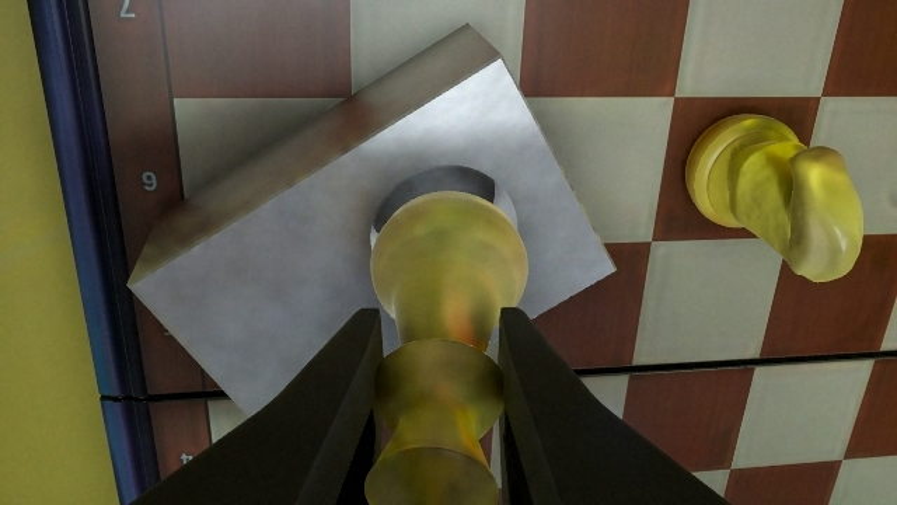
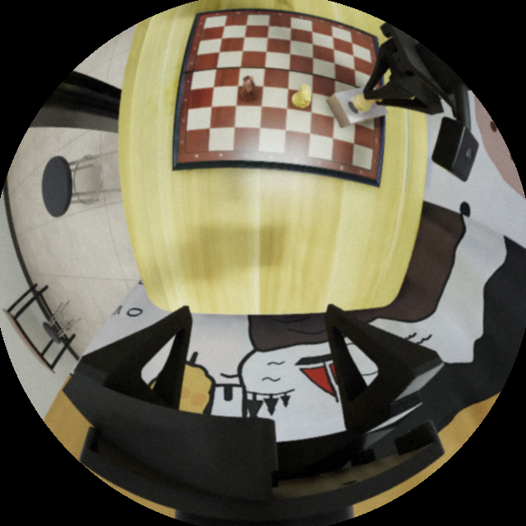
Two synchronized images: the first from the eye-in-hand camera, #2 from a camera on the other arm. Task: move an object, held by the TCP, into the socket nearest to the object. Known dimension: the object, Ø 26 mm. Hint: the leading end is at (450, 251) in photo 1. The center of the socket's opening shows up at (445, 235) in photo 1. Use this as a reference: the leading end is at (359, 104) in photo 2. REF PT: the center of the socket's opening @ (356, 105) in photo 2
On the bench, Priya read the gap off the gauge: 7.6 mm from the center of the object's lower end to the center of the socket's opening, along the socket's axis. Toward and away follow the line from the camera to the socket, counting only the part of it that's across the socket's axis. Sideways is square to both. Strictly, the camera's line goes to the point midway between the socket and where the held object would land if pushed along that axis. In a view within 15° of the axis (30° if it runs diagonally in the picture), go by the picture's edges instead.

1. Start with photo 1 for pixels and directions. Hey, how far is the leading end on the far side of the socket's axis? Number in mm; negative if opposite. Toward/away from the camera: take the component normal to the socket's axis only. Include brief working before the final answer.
Photo 1: leading end at (450, 251), socket at (445, 235)
Photo 2: leading end at (359, 104), socket at (356, 105)
Let g be the gap along the axis, d the offset away from photo 1's camera, and s the offset to the right in photo 1
s ≈ -0.1 mm
In photo 1 it looks 2.9 mm out along the axis: 0.43 g + 0.9 d = 2.9
In photo 2 it looks 4.5 mm out along the axis: 0.59 g + 0.32 d - 0.74 s = 4.5
Solving: g = 7.8 mm, d = -0.5 mm
=> -0.5

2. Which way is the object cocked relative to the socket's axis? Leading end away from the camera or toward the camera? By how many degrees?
5° toward

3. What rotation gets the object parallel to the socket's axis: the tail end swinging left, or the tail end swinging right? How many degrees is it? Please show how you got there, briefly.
Leading end at (450, 251)
50 mm back along its center line: (431, 488)
If it were straight, that would be at (518, 437)
The difference has a component of 100.8 px left
At about 8.59 px/mm, that's 100.8 / 8.59 = 11.7 mm
Its tail end leans asin(11.7 / 50) = 14° that way, so its leading end points right
=> 14° right
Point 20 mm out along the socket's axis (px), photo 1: (464, 287)
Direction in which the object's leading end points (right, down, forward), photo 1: [0.05, -0.56, 0.83]
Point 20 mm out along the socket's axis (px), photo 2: (363, 101)
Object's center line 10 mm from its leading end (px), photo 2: (364, 101)
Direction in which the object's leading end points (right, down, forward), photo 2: [-0.23, -0.30, 0.92]
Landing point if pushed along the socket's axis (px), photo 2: (356, 105)
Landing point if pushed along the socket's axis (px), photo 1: (443, 234)
